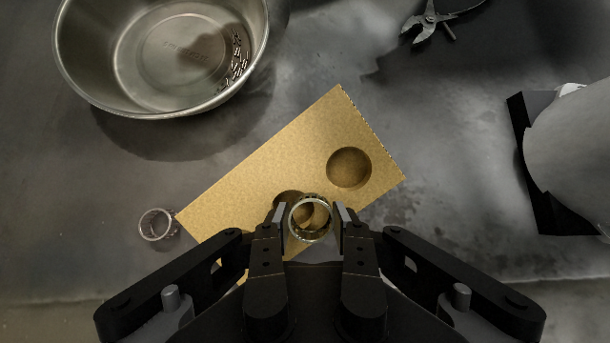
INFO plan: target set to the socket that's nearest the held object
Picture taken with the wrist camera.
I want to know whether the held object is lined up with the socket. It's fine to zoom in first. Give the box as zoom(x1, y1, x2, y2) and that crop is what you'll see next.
zoom(220, 130, 350, 260)
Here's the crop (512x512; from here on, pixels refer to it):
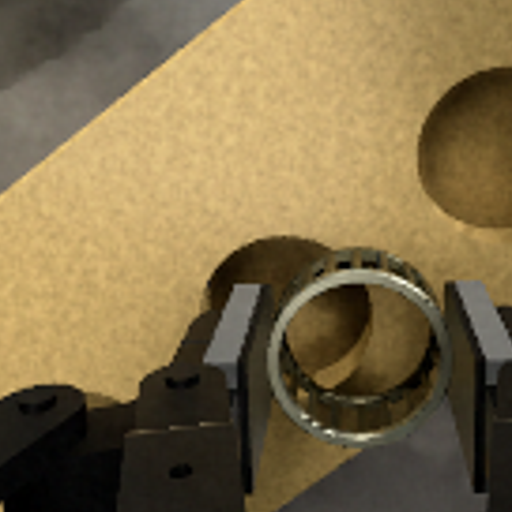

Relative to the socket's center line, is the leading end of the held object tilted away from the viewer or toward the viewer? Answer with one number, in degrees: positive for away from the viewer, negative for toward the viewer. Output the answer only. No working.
3
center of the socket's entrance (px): (285, 319)
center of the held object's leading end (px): (358, 327)
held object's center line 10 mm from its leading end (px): (359, 345)
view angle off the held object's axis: 19°
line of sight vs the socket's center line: 22°
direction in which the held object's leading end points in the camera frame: [0.02, -0.14, 0.99]
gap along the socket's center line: 0.0018 m
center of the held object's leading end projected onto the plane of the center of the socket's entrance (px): (358, 324)
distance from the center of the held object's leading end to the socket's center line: 0.0147 m
